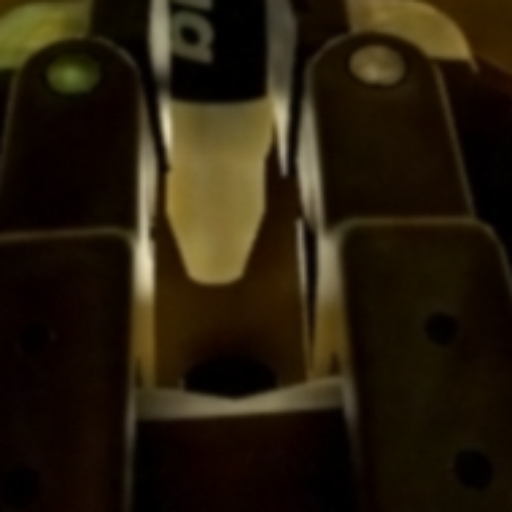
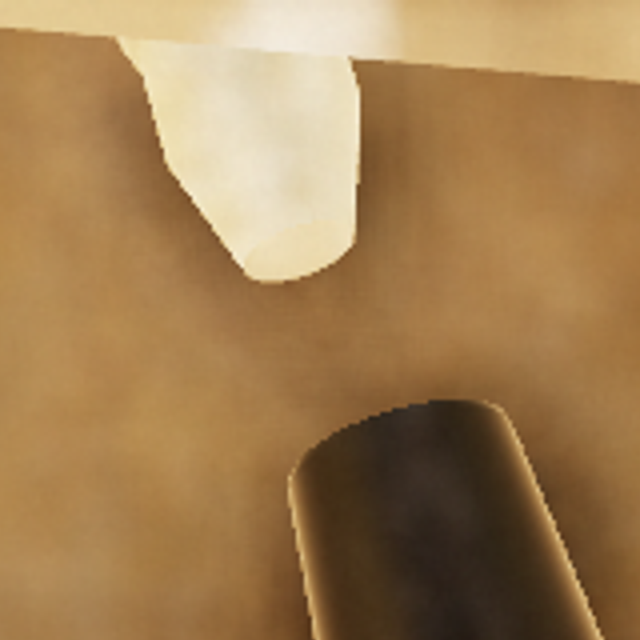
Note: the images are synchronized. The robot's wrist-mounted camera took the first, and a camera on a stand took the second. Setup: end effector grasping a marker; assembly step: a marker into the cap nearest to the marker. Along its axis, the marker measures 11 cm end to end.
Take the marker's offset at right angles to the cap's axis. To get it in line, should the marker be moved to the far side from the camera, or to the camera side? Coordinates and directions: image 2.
To the camera side, 1.5 mm.

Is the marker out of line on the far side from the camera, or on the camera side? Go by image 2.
On the far side from the camera, 1.5 mm.

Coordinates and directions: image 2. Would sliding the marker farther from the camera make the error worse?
Yes

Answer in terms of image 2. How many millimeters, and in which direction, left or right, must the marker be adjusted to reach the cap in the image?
2.6 mm, right

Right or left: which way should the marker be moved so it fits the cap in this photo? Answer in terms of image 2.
right
